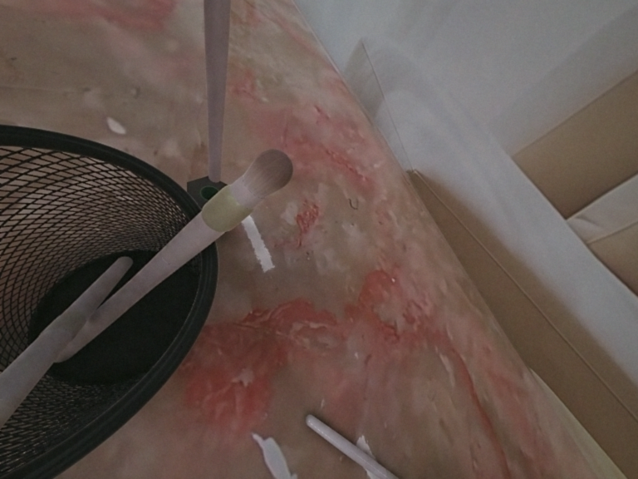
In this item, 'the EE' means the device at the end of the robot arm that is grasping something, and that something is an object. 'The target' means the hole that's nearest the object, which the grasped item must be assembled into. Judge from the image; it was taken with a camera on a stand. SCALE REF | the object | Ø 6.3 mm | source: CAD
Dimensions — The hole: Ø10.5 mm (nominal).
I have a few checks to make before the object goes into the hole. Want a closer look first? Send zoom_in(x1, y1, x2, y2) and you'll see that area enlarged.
zoom_in(160, 130, 260, 230)
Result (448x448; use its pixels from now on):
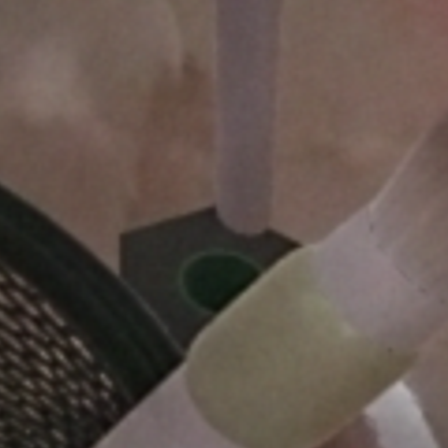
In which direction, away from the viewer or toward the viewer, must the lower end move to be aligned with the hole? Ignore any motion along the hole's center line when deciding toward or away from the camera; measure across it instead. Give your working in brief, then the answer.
Lower end at [245, 224], hole at [225, 284]
Gap along the axis ≈ 19.1 mm
Pushed straight in, it lands at [242, 306]
Its miss has a component of 20.2 px toward the viewer
Scale that way ≈ 5.82 px/mm
Offset = 20.2 / 5.82 = 3.5 mm
Final answer: Away
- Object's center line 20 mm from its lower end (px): [247, 109]
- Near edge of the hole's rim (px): [224, 314]
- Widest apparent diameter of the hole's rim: 84 px
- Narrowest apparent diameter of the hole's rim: 60 px
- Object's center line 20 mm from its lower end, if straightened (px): [248, 109]
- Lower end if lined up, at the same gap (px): [225, 198]
